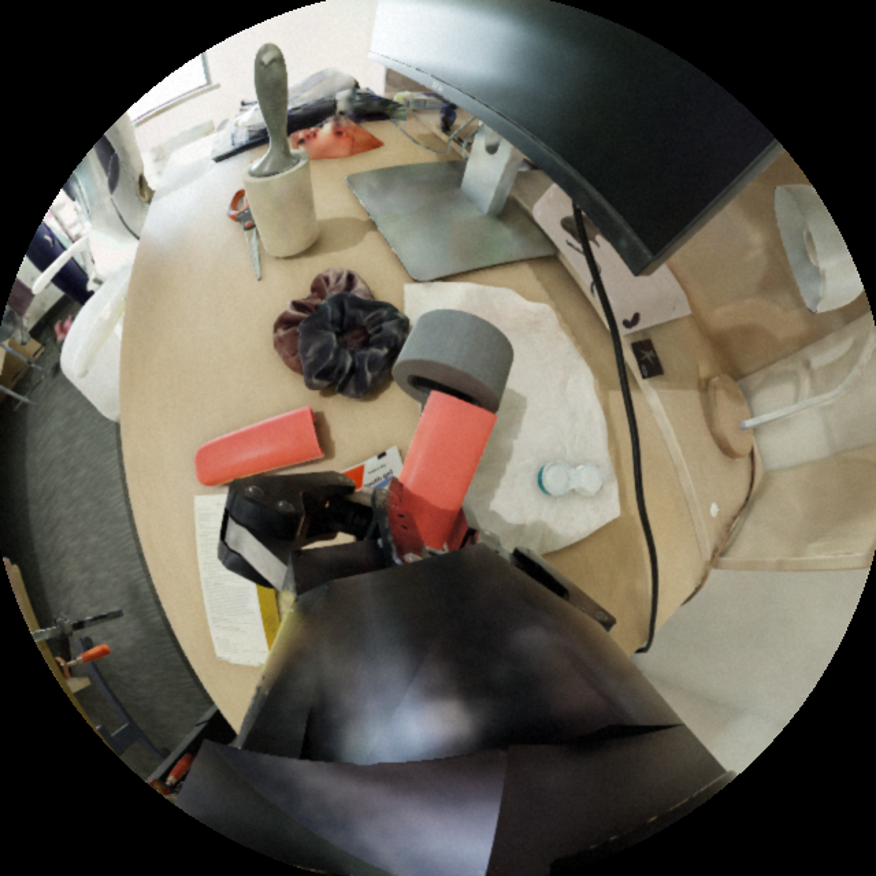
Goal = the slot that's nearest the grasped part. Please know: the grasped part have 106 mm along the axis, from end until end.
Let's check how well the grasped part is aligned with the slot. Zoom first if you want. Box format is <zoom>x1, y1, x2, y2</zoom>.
<zoom>370, 340, 600, 570</zoom>
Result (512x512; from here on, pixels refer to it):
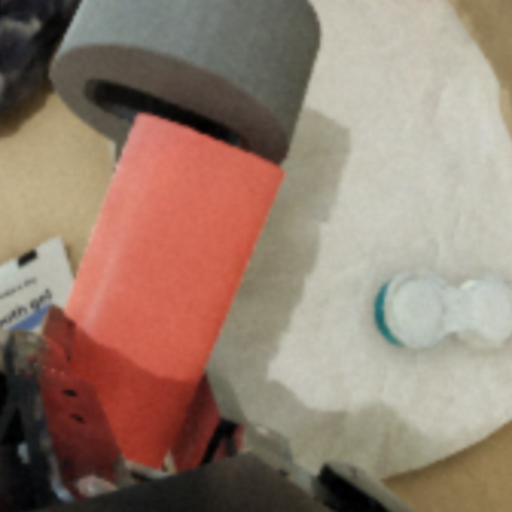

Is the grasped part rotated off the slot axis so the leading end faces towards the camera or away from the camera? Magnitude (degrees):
Towards, 6°

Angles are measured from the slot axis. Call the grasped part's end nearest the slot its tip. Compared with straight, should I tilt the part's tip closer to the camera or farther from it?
Farther from the camera.

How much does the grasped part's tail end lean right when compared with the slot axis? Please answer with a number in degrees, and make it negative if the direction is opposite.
-1

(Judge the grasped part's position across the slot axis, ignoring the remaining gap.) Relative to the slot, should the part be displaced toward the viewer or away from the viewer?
Away from the viewer

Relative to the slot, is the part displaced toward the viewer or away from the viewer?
Toward the viewer
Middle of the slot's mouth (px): (165, 118)
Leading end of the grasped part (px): (210, 145)
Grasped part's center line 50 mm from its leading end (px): (140, 323)
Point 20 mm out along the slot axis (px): (140, 183)
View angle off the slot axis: 66°
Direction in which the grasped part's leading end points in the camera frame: [0.37, -0.91, 0.16]
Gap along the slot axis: 4.6 mm
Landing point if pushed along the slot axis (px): (216, 130)
